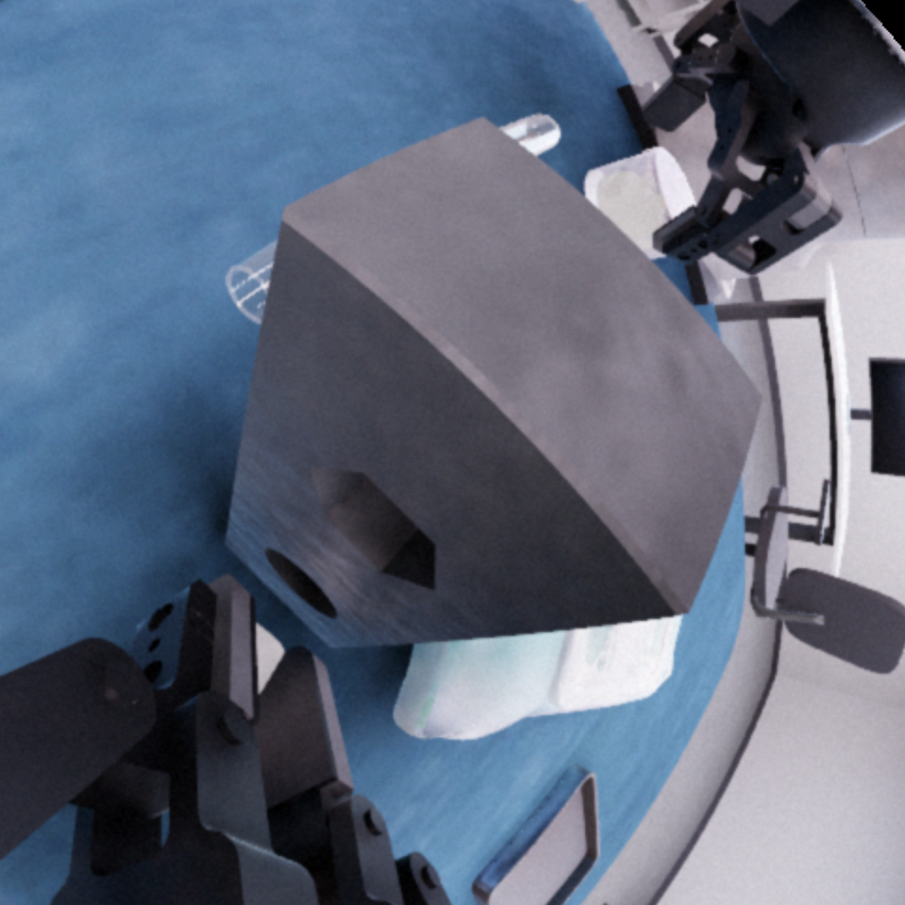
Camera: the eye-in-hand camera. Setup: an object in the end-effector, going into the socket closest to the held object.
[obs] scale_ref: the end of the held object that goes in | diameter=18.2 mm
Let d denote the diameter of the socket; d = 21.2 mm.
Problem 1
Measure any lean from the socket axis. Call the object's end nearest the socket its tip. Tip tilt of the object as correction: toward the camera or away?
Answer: As correction, the tip should be tilted 6° toward the camera.
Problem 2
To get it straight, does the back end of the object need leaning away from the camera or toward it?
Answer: Away from the camera
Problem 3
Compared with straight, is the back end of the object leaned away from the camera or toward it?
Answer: Toward the camera
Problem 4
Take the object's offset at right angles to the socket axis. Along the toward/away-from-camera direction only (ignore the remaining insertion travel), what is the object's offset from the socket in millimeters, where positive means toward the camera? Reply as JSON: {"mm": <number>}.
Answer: {"mm": -4}
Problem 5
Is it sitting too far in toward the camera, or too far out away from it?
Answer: Too far out away from it
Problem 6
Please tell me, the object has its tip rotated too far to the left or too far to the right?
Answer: Too far to the left.
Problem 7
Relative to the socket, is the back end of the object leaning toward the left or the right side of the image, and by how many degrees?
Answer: Toward the right side, 8 degrees
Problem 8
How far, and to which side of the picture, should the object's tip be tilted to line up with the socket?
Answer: 8° to the right
